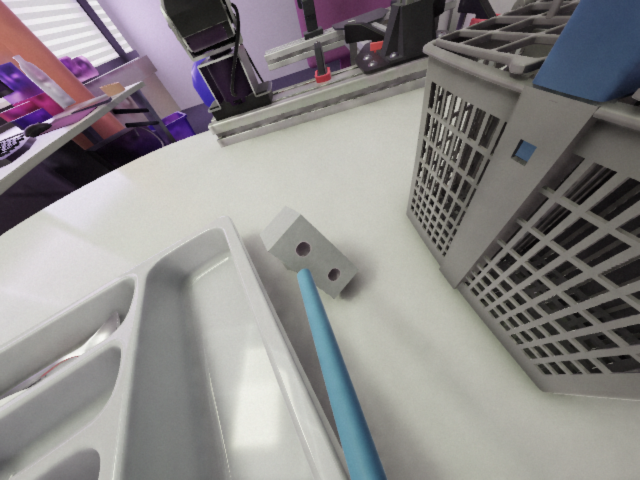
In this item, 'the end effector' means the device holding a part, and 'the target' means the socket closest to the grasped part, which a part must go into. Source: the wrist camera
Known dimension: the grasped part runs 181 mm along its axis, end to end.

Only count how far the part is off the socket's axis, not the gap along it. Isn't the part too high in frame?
No
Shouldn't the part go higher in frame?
Yes
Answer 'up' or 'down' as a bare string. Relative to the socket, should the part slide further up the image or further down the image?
up
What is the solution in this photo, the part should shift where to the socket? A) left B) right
B
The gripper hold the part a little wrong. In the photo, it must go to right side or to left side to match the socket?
Right side
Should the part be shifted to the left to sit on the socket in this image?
No
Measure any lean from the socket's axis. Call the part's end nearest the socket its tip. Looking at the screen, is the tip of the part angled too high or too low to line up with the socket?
Too high
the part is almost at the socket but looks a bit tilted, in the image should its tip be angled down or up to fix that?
its tip should be angled down.
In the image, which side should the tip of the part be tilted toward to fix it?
Left
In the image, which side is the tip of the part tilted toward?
Right
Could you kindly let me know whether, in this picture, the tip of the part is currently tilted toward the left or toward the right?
The tip is tilted toward the right.
